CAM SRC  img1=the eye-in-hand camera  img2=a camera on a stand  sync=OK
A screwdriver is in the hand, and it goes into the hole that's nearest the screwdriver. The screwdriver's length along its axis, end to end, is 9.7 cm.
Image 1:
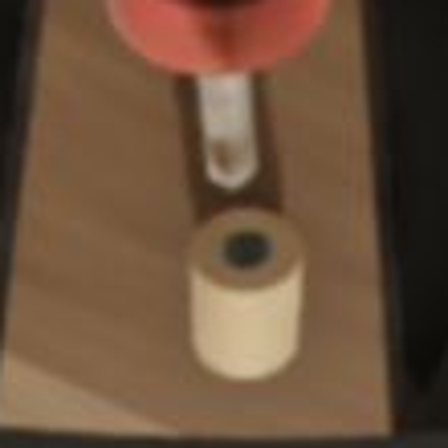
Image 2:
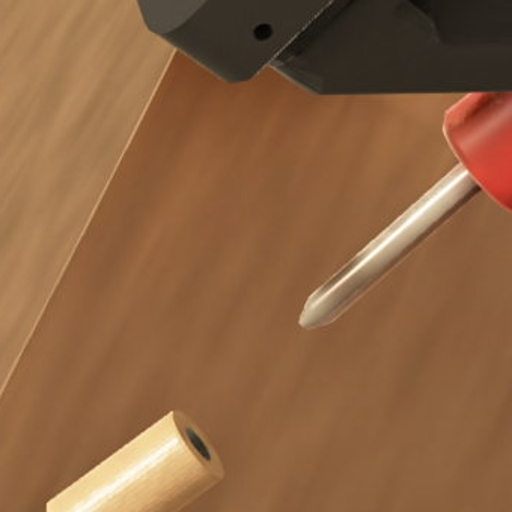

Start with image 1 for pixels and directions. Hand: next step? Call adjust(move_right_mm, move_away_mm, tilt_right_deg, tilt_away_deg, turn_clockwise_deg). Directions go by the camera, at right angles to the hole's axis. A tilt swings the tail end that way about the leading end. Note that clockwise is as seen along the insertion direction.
adjust(1.4, 5.5, 1, 4, 0)
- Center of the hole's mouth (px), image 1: (246, 249)
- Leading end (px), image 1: (233, 182)
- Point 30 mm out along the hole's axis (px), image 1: (248, 109)
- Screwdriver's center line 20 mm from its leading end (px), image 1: (231, 83)
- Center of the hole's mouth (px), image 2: (198, 444)
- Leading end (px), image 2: (302, 325)
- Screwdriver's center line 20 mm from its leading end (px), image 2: (405, 239)
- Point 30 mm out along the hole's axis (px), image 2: (358, 327)
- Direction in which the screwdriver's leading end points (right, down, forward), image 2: [-0.72, 0.62, 0.33]
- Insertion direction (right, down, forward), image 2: [-0.76, 0.58, 0.29]
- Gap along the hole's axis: 23.9 mm
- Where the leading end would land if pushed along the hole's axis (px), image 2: (174, 418)
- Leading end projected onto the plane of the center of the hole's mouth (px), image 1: (233, 287)
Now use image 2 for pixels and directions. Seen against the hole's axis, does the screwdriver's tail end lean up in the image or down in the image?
Up
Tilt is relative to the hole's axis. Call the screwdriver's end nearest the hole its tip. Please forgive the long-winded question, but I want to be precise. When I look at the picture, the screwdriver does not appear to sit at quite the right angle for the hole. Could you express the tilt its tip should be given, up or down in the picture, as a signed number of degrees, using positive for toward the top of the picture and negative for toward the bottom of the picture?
+3°
